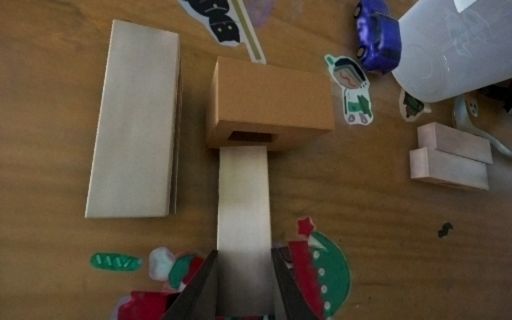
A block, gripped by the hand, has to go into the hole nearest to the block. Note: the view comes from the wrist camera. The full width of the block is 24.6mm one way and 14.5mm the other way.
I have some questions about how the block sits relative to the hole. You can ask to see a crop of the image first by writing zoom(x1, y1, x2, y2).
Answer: zoom(120, 50, 390, 320)
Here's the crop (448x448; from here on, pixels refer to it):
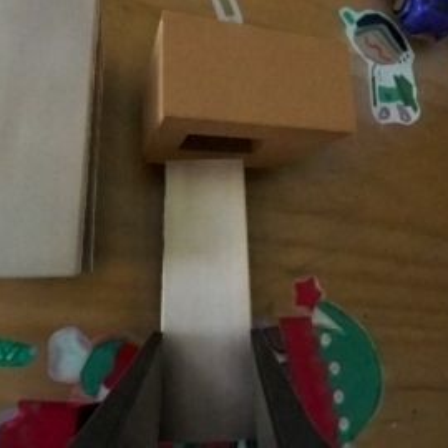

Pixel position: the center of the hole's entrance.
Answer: (223, 144)

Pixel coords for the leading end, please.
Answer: (205, 167)

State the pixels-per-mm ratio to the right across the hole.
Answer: 3.2

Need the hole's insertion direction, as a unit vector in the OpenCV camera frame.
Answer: [-0.03, -0.98, 0.19]

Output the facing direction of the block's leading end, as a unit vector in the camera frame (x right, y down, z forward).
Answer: [-0.03, -0.94, 0.34]

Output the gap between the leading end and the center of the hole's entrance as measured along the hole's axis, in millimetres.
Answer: 5.0 mm

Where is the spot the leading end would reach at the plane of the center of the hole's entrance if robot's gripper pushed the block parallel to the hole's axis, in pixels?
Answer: (204, 152)

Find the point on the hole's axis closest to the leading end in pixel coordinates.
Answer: (223, 160)

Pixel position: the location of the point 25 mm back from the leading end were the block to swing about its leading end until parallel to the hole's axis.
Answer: (207, 243)

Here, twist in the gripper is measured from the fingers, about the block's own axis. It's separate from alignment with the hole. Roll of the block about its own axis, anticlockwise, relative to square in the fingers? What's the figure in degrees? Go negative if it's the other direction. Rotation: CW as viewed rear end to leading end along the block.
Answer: -1

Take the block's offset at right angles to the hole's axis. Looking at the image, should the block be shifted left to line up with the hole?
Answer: No

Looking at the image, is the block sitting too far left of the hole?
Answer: Yes

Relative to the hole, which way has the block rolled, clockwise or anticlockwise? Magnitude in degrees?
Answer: Anticlockwise, 17 deg

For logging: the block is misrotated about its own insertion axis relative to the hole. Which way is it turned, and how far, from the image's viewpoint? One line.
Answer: counterclockwise 17 degrees

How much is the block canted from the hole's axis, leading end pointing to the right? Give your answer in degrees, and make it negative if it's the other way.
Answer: 0

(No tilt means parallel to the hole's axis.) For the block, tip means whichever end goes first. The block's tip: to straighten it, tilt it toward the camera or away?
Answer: Toward, by 9°.

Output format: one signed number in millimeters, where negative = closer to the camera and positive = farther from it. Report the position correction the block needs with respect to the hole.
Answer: -8.5

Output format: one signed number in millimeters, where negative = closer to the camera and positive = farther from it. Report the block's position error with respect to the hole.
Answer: 8.5
